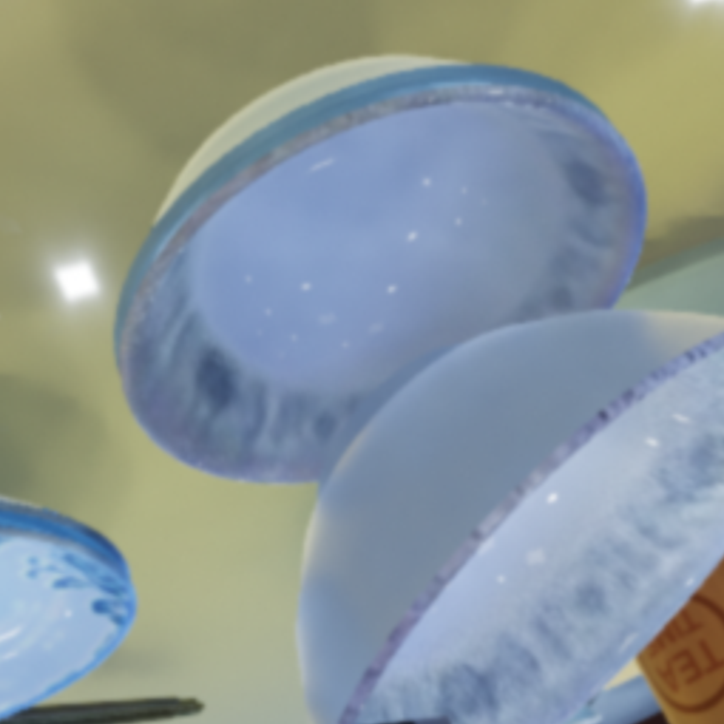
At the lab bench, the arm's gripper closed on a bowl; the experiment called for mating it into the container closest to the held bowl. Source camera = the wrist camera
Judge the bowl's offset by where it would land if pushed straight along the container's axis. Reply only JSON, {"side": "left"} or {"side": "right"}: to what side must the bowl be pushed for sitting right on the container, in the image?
{"side": "right"}
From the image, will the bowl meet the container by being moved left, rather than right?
No
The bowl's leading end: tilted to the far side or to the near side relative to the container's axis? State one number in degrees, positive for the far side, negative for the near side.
4
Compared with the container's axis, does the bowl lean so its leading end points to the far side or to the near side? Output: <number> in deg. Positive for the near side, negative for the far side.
-4
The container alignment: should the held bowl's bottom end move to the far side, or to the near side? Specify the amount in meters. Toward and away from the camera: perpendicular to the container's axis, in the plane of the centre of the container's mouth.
0.006 m to the near side
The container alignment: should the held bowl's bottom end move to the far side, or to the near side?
near side
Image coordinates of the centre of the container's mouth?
(396, 334)
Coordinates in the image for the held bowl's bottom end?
(415, 446)
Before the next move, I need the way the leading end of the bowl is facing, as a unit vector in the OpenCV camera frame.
[-0.58, -0.59, 0.56]
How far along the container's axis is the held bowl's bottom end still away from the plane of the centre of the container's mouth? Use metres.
0.023 m
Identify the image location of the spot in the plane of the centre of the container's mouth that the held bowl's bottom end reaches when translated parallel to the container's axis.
(375, 361)
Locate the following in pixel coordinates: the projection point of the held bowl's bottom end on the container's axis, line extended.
(440, 419)
